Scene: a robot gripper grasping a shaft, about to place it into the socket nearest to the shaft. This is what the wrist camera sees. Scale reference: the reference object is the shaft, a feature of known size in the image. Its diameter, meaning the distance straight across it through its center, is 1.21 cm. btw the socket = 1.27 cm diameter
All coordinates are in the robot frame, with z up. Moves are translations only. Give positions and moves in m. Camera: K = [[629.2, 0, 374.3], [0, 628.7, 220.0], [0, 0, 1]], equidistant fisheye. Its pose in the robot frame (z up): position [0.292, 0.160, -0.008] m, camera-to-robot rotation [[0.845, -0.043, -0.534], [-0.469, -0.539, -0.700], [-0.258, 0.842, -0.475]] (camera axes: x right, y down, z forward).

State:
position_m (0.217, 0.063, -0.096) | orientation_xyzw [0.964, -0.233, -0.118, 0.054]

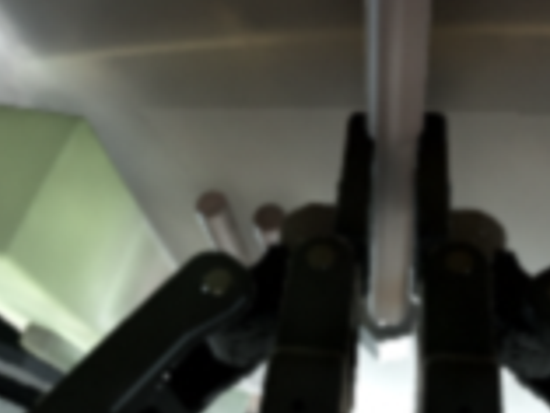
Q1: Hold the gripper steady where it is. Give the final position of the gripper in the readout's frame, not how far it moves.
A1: (0.217, 0.063, -0.096)
